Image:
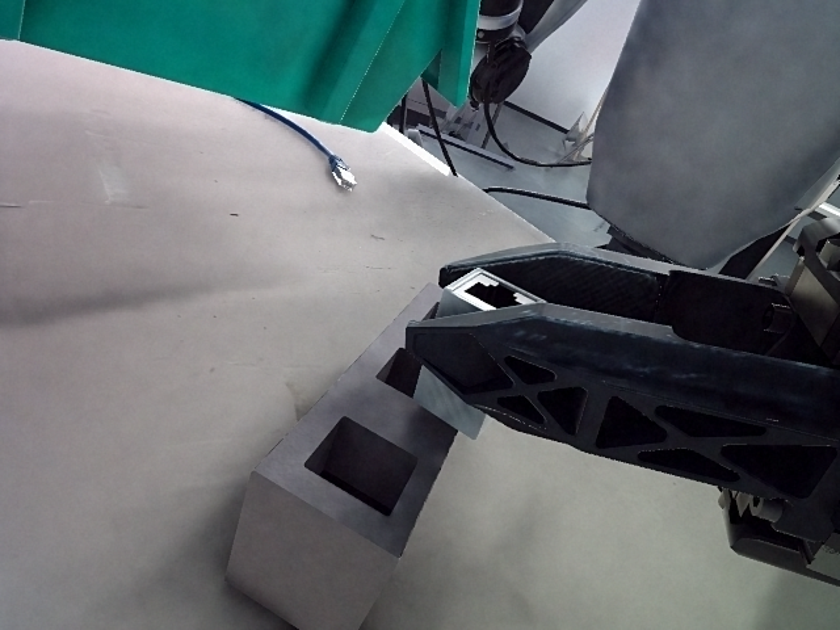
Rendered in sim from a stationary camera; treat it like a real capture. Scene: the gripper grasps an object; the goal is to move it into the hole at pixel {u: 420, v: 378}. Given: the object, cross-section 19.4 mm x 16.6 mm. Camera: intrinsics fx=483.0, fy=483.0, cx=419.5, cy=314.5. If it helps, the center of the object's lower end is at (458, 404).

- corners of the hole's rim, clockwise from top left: (400, 346), (461, 379), (442, 415), (374, 377)
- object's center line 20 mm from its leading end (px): (479, 345)
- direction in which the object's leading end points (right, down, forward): [-0.21, 0.81, 0.54]
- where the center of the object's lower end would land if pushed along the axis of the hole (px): (452, 415)
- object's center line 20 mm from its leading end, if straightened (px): (489, 347)
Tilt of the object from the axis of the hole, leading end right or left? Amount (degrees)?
right, 7°
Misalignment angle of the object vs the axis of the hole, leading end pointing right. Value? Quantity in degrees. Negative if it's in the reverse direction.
+7
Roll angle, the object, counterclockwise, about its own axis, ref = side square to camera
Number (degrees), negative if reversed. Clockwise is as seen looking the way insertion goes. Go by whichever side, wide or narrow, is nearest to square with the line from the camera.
-18
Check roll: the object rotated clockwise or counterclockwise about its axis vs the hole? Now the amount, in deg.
clockwise, 13°
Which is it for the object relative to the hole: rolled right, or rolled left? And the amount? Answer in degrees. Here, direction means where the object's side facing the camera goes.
left, 13°
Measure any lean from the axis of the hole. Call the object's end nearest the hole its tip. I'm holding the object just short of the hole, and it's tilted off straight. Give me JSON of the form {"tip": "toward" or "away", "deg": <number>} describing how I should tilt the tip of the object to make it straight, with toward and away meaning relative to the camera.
{"tip": "toward", "deg": 3}
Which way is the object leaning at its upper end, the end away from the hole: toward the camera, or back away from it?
Toward the camera
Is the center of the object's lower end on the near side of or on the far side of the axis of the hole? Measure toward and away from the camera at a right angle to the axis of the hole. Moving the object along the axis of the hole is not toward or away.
near side
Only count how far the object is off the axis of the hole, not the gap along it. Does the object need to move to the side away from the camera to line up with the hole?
Yes
